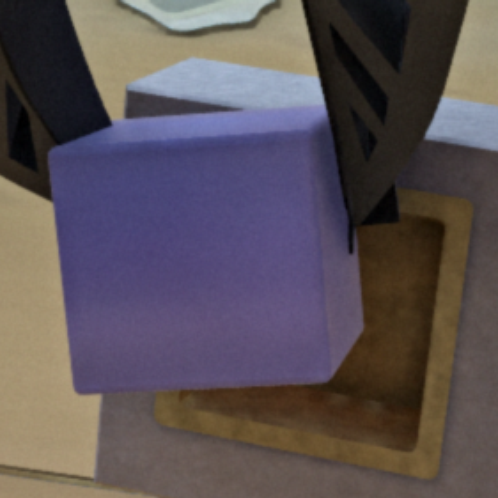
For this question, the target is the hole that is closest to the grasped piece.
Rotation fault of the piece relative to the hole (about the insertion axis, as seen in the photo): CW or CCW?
CCW
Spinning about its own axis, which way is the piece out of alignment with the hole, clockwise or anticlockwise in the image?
It's out anticlockwise.
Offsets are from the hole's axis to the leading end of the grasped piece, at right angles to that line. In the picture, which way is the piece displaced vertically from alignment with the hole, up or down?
Up
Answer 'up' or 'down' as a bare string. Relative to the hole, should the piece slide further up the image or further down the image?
down
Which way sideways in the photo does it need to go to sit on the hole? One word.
right
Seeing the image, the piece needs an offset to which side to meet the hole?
The right
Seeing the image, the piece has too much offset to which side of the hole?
The left
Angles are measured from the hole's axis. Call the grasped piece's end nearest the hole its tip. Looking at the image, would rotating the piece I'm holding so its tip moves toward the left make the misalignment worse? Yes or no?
Yes
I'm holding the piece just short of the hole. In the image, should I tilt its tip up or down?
Up
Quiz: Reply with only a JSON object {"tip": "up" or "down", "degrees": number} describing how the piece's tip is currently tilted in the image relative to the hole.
{"tip": "down", "degrees": 3.3}
